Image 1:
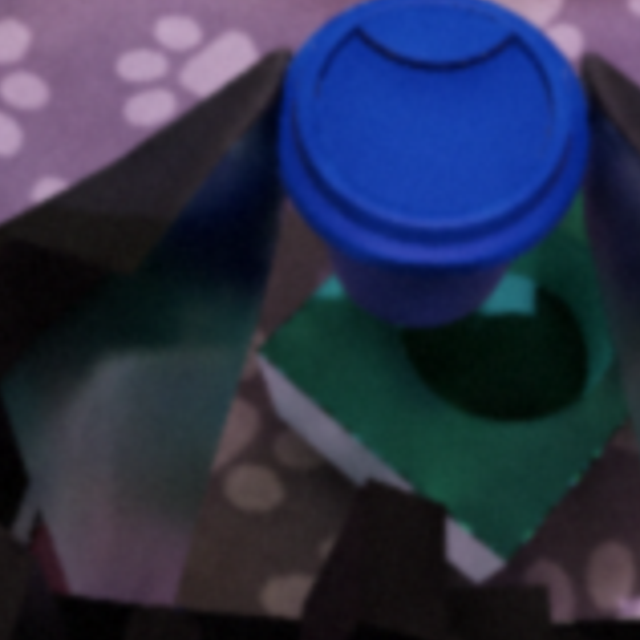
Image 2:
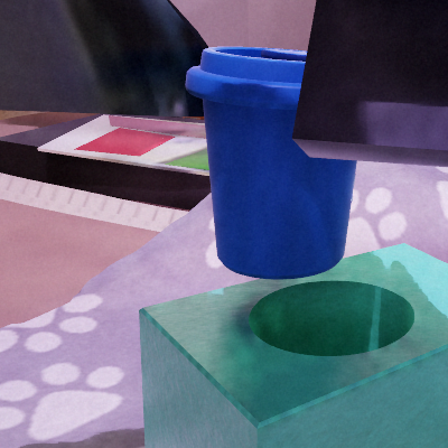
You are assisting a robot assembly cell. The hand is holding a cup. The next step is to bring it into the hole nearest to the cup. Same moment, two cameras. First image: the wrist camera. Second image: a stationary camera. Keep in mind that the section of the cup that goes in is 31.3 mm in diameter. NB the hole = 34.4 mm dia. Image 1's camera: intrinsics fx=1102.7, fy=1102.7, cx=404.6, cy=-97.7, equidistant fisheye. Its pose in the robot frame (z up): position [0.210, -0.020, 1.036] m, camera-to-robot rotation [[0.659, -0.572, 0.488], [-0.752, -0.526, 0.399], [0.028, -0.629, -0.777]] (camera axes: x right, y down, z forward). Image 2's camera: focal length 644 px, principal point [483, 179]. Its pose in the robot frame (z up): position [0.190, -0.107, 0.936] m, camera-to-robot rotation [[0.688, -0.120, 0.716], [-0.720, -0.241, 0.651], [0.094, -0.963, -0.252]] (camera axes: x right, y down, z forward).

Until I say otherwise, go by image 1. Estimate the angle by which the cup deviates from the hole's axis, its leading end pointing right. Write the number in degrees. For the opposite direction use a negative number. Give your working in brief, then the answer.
Leading end at [418, 245]
30 mm back along its center line: [428, 157]
If it were straight, that would be at [427, 160]
The difference has a component of 0.2 px left
At about 7.89 px/mm, that's 0.2 / 7.89 = 0.0 mm
Its top leans asin(0.0 / 30) = 0° that way
Answer: 0
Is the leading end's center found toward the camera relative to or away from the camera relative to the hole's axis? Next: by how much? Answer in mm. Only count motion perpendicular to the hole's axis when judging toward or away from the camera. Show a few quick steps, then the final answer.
Image 1: leading end at [418, 245], hole at [509, 314]
Image 2: leading end at [282, 257], hole at [334, 313]
Let g be the gap along the axis, d the offset away from image 1's camera, and s the offset to the right in image 1
s ≈ -15.9 mm
In image 1 it looks 5.1 mm out along the axis: 0.32 g + 0.94 d + 0.13 s = 5.1
In image 2 it looks 12.4 mm out along the axis: 0.89 g + 0.4 d - 0.21 s = 12.4
Solving: g = 8.0 mm, d = 4.9 mm
Answer: away, 4.9 mm
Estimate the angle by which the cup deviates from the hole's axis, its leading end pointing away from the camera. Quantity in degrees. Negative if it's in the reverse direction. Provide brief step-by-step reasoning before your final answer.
If it were straight, the cup would be seen about 21° from end-on
It's seen about 22° from end-on
Its top leans 22 - 21 = 1° away from the camera, so its leading end points toward the camera
Answer: -1
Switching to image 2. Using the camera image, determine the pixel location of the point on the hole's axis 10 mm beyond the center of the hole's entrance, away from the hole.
[335, 270]
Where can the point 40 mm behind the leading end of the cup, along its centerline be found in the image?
[286, 77]
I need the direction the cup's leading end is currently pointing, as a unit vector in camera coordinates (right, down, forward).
[-0.10, 0.97, 0.24]
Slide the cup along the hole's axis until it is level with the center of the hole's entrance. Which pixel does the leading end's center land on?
[281, 289]
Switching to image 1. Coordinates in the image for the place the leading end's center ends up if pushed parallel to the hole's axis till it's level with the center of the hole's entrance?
[416, 263]
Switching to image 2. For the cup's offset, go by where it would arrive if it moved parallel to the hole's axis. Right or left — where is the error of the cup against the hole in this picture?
Left
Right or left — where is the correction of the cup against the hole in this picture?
Right
